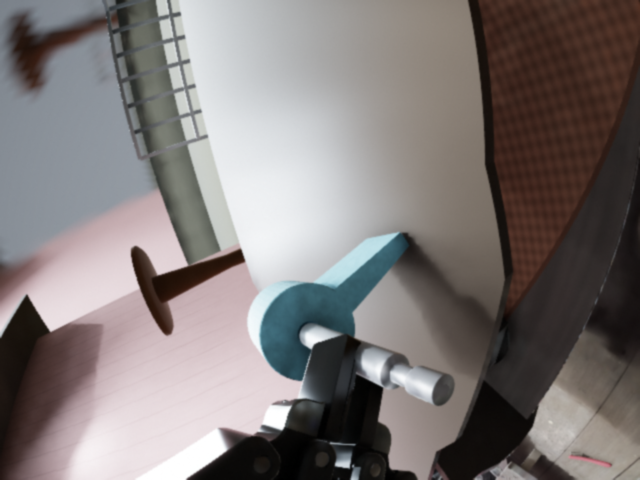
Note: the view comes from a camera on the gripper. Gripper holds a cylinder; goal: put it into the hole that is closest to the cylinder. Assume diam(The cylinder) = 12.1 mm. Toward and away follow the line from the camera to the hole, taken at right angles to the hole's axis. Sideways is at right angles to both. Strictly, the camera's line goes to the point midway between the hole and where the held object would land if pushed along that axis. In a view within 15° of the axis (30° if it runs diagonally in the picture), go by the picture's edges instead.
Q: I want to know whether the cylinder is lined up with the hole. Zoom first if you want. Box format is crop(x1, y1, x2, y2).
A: crop(250, 290, 350, 390)
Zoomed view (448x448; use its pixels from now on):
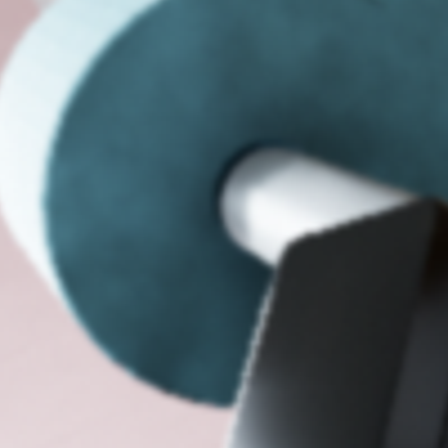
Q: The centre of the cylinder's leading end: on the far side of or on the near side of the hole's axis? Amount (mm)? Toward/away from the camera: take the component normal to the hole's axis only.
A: 0.4 mm to the near side
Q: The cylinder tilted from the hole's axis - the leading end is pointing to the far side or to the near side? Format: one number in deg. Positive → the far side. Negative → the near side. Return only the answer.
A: -4
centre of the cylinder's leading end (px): (271, 200)
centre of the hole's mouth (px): (268, 196)
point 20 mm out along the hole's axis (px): (336, 233)
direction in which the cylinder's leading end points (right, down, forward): [-0.43, 0.08, 0.90]
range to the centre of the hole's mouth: 15.7 cm
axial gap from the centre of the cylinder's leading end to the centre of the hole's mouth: 2.1 mm
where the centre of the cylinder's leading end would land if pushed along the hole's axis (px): (264, 196)
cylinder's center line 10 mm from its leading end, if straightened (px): (303, 218)
